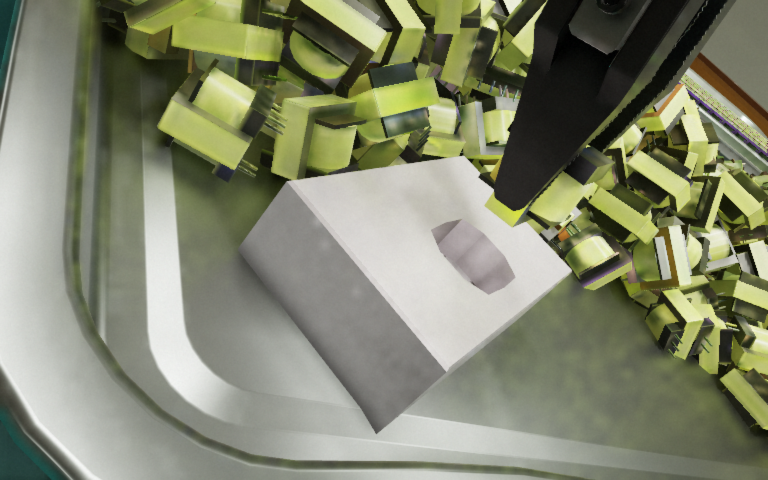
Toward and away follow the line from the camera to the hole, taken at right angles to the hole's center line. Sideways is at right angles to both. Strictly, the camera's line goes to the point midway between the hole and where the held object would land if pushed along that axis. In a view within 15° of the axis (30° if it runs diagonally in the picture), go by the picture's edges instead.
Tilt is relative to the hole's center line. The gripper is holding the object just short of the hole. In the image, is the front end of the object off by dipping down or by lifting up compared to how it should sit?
down
